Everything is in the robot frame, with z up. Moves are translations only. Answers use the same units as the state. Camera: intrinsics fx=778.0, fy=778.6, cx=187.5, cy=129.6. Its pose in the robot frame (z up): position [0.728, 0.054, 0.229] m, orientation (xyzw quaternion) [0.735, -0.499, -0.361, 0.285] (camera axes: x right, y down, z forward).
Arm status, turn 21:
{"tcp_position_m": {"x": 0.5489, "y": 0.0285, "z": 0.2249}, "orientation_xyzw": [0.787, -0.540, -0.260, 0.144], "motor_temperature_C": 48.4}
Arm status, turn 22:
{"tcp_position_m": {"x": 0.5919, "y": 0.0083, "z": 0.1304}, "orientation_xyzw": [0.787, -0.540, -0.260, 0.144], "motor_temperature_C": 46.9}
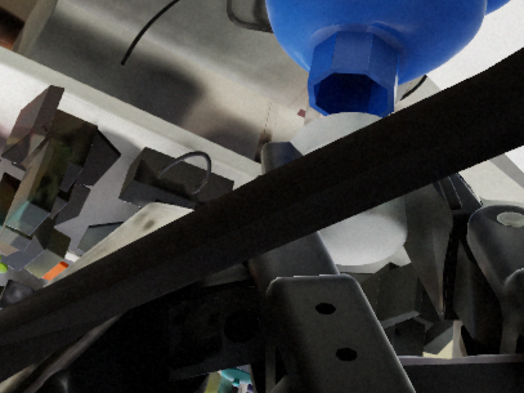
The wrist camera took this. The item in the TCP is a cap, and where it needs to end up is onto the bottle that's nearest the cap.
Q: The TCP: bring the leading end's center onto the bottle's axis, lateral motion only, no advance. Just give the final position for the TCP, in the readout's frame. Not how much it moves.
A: {"x": 0.5956, "y": 0.0101, "z": 0.1304}

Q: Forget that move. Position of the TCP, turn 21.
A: {"x": 0.5489, "y": 0.0285, "z": 0.2249}
